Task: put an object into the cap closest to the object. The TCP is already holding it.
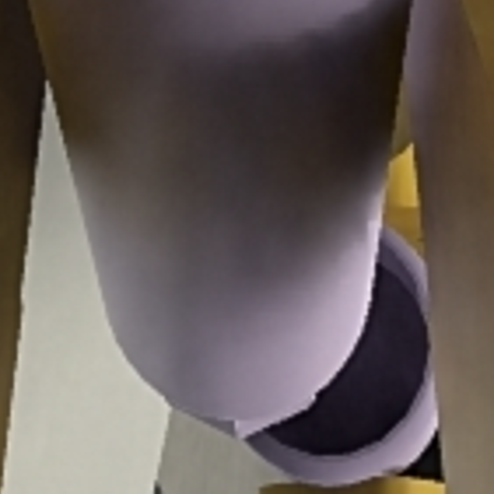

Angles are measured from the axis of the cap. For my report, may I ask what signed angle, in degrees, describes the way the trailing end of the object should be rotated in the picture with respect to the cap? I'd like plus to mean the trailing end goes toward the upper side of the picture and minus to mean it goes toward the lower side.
-6°
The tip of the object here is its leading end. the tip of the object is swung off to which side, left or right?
left
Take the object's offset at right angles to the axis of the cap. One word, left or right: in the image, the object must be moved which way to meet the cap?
right
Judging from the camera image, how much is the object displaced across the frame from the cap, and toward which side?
7.0 mm toward the left
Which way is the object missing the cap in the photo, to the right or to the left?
It's missing it to the left.
